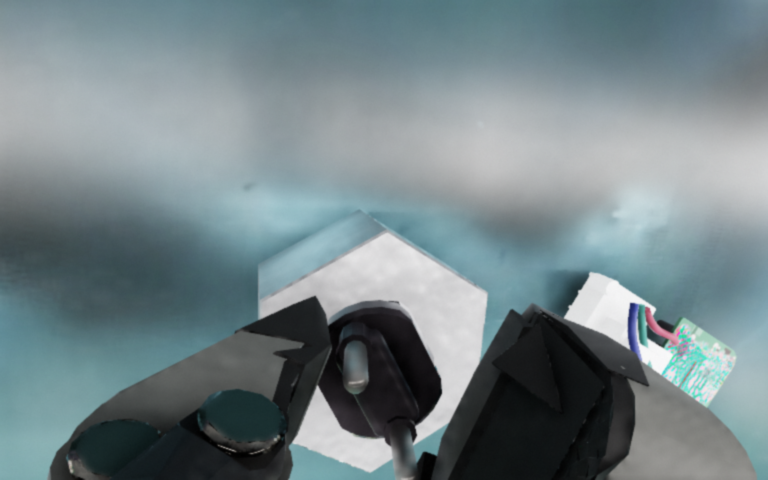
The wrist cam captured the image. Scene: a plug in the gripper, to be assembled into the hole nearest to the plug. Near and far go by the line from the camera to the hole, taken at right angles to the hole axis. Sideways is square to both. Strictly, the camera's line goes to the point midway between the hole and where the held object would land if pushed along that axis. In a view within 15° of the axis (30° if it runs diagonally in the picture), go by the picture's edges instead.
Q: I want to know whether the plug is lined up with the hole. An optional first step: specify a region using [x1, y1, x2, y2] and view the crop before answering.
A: [180, 100, 560, 480]
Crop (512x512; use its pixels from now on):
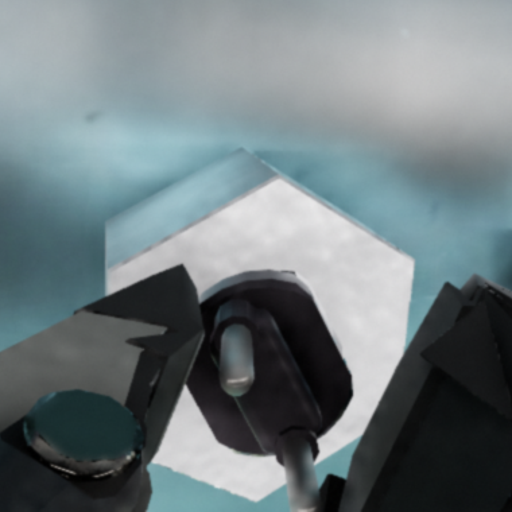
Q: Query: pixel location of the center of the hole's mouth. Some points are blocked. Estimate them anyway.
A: x=267, y=349
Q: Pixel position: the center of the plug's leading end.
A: x=263, y=353
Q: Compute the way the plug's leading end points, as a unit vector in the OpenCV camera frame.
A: [-0.06, -0.15, 0.99]
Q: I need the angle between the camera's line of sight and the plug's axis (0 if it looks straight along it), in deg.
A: 24°
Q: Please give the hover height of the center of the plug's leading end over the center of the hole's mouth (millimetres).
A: 20 mm
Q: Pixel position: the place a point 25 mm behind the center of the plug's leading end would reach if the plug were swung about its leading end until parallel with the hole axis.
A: x=314, y=449
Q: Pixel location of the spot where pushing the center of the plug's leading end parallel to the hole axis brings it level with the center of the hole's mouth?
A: x=237, y=304
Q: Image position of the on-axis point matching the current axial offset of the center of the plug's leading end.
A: x=298, y=405
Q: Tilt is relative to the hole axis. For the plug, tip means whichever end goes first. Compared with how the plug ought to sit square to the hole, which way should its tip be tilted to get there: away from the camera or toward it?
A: Toward it
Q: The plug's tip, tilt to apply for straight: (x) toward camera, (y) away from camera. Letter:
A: x
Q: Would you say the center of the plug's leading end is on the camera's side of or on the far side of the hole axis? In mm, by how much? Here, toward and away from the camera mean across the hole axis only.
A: camera's side, 12 mm
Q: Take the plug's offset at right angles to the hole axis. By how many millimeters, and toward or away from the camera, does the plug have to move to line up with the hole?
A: 12 mm away from the camera.
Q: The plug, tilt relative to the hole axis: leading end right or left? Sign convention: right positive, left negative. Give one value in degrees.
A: 9
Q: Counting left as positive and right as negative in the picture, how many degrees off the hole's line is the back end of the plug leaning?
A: 9°
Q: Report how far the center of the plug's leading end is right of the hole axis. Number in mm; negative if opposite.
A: -1
